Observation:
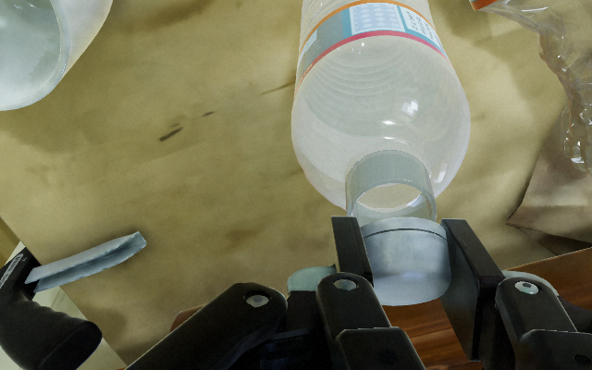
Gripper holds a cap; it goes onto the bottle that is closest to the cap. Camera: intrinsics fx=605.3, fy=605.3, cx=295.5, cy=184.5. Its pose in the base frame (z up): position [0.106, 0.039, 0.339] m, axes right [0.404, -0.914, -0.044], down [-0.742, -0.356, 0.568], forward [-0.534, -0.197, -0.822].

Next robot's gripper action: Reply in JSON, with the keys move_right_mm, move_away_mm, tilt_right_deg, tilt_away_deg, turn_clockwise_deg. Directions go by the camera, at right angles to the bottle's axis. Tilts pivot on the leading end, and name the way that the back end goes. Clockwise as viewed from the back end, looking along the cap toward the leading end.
{"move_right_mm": -0.5, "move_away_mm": 0.0, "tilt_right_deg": 2, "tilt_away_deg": -25, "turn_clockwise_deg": 0}
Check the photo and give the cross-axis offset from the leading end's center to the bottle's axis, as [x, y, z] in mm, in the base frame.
[-0.3, 0.4, 0.0]
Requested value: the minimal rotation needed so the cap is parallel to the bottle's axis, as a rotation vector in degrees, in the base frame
[-13, 21, 0]
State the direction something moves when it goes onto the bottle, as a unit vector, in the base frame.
[0.00, 0.00, -1.00]
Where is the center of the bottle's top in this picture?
x=391, y=215
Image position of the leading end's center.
x=396, y=238
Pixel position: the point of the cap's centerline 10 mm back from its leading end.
x=400, y=272
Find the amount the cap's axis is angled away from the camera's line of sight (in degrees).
65
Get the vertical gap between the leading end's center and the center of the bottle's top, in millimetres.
10
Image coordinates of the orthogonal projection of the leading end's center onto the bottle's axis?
x=395, y=238
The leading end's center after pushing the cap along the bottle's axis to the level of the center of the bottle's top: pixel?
x=393, y=215
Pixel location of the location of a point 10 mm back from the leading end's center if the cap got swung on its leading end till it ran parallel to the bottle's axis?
x=400, y=262
